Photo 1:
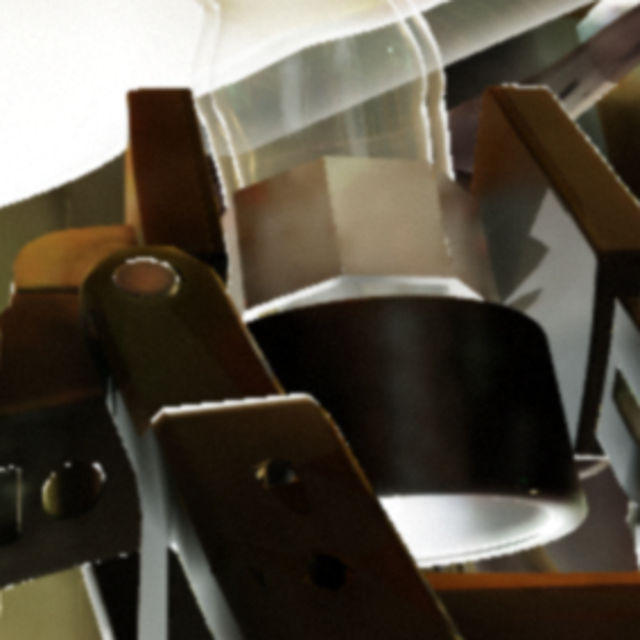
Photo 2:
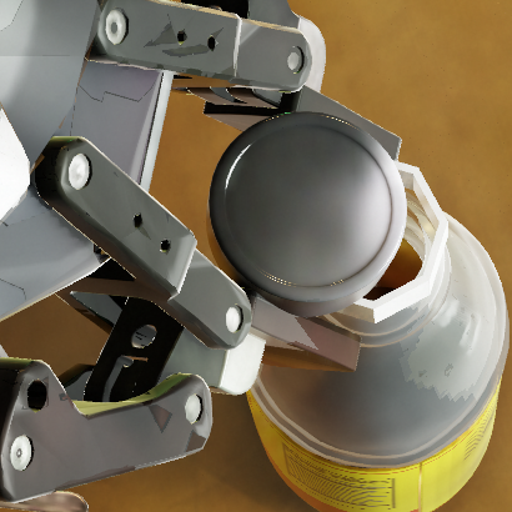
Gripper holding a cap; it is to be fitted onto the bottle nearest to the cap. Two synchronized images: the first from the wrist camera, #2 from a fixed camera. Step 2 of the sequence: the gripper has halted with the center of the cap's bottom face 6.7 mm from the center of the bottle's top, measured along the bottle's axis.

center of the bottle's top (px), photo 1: (363, 338)
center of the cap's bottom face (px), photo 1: (365, 352)
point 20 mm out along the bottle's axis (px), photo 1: (395, 530)
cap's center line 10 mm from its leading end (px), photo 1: (379, 457)
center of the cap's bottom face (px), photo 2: (301, 224)
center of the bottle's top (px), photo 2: (365, 228)
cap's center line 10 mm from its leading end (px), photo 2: (305, 213)
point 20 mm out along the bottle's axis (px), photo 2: (363, 205)
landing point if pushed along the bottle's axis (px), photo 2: (302, 231)
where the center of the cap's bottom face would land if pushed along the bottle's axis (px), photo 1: (354, 289)
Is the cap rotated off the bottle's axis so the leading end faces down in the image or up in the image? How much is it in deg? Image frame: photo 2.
1° up
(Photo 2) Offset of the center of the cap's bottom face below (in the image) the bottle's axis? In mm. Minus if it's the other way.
0.4
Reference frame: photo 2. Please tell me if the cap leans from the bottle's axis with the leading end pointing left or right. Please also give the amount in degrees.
7° left
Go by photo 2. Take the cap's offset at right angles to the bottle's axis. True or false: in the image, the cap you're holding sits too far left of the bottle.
True
